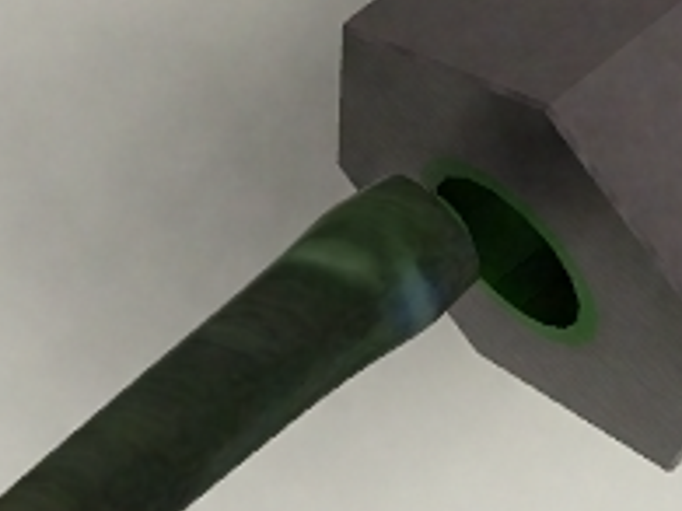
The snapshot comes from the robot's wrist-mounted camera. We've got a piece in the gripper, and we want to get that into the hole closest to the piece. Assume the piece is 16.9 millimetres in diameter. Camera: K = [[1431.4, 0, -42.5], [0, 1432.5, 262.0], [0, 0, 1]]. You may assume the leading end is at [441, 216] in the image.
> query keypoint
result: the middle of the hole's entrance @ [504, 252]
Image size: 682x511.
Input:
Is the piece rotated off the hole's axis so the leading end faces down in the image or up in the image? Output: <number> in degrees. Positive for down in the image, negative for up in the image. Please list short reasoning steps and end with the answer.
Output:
Leading end at [441, 216]
50 mm back along its center line: [96, 496]
If it were straight, that would be at [92, 491]
The difference has a component of 5.7 px down in the image
At about 9.32 px/mm, that's 5.7 / 9.32 = 0.6 mm
Its tail end leans asin(0.6 / 50) = 1° that way, so its leading end points up in the image
So: -1
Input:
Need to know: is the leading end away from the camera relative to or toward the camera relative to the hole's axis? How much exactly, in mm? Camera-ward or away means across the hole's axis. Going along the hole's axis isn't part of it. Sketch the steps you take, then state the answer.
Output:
Leading end at [441, 216], hole at [504, 252]
Gap along the axis ≈ 3.7 mm
Pushed straight in, it lands at [466, 196]
Its miss has a component of 8.9 px toward the camera
Scale that way ≈ 3.46 px/mm
Offset = 8.9 / 3.46 = 2.6 mm
So: Toward, 2.6 mm
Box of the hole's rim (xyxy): [436, 176, 579, 329]
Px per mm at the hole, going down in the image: 9.1
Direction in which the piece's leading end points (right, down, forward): [0.79, -0.61, 0.09]
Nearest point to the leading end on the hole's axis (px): [479, 272]
